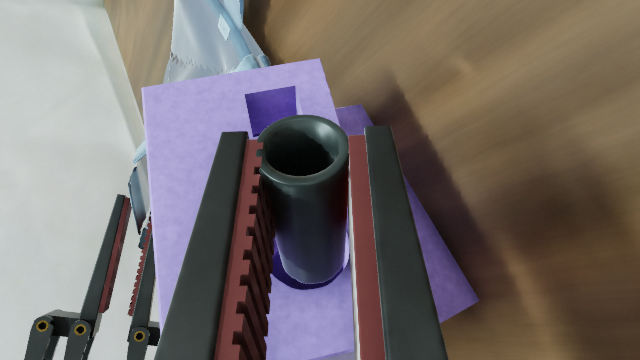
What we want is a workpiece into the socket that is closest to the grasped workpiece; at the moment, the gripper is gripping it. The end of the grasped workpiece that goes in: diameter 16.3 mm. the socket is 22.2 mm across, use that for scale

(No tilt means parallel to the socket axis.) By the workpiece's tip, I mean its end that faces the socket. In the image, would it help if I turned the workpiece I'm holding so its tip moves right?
No
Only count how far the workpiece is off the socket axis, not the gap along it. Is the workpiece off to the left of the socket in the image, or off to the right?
It's off to the right.
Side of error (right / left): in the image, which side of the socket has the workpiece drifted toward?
Right
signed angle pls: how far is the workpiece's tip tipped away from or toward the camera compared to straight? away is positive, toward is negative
-12°
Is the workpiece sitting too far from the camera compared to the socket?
No
